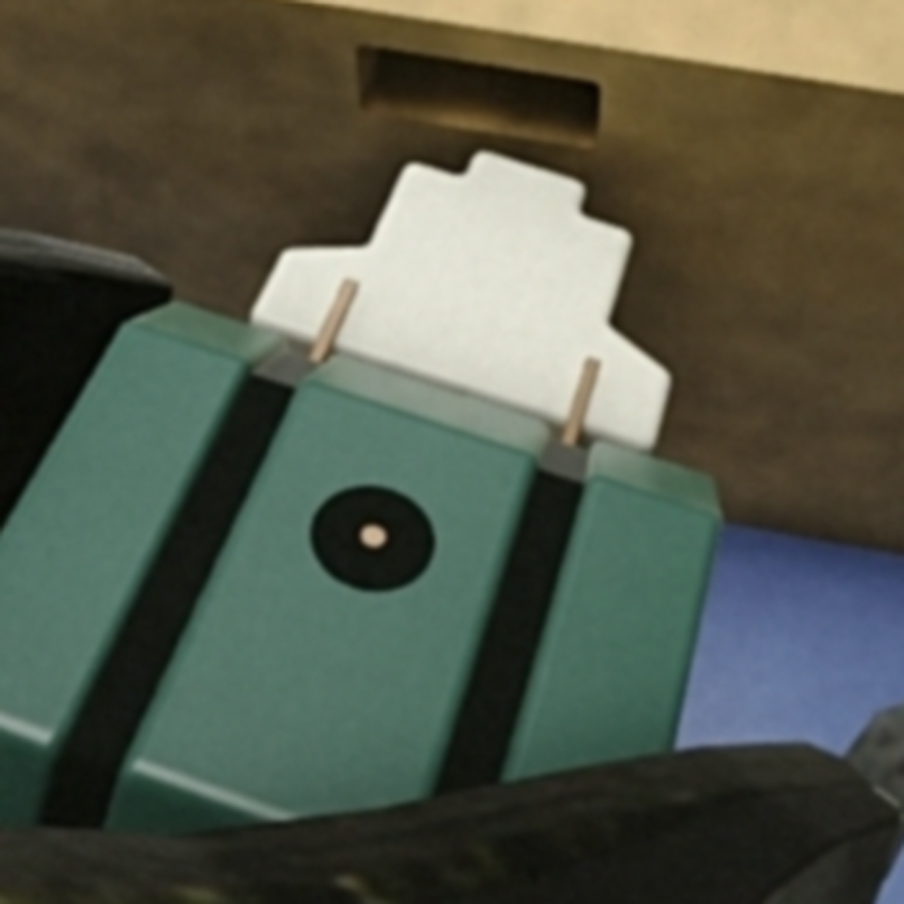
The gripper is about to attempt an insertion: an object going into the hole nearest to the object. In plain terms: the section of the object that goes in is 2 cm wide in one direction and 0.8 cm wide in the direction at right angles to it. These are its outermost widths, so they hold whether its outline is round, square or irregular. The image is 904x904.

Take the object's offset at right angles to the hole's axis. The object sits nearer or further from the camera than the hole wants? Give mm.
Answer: Further, 6.1 mm.

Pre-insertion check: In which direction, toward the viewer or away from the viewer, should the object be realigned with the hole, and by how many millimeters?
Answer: Toward the viewer, 6.1 mm

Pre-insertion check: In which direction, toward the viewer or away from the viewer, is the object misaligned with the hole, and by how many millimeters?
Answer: Away from the viewer, 6.1 mm

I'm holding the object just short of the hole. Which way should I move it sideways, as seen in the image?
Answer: Left.

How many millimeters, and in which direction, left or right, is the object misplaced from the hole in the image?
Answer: 6.0 mm, right

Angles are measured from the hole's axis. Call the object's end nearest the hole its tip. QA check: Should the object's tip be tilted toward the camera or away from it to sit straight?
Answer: The tip should be tilted 11° toward the camera.

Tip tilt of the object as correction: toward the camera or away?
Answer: As correction, the tip should be tilted 11° toward the camera.

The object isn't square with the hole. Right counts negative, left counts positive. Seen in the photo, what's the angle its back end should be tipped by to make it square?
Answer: -5°

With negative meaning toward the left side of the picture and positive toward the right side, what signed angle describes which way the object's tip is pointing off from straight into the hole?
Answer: +5°

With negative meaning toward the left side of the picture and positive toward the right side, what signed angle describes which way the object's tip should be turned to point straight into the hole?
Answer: -5°

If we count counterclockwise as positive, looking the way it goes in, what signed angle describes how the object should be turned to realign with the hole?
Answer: 8°

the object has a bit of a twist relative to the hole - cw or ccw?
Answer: cw
